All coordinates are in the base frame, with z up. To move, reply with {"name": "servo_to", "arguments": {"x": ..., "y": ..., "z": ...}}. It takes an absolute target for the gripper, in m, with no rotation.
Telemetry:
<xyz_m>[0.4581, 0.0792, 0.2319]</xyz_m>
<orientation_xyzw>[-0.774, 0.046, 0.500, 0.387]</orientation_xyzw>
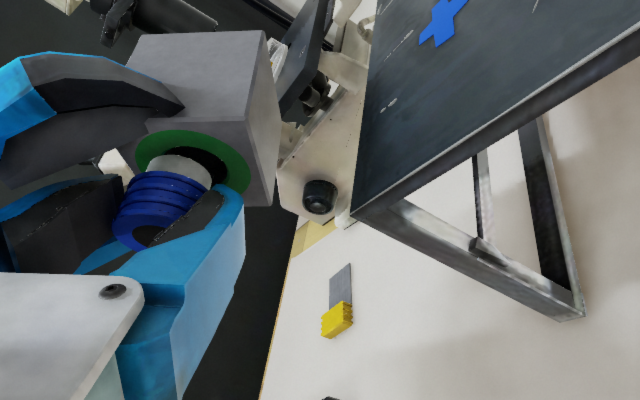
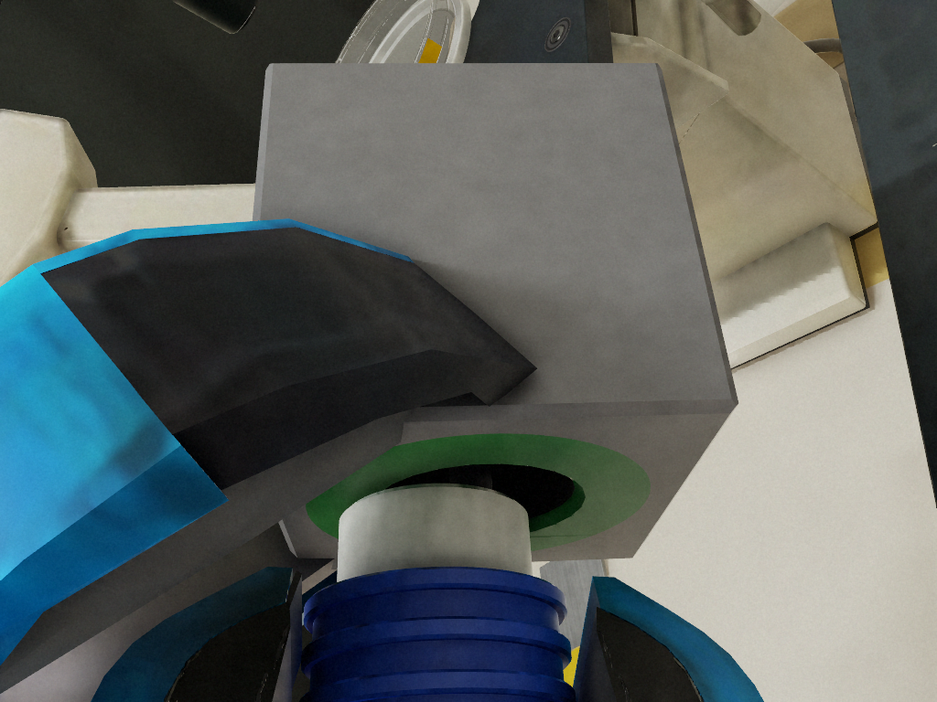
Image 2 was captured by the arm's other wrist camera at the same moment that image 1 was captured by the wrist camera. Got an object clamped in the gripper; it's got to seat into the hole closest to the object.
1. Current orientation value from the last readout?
[-0.774, 0.046, 0.500, 0.387]

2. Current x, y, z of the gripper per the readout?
[0.4581, 0.0792, 0.2319]
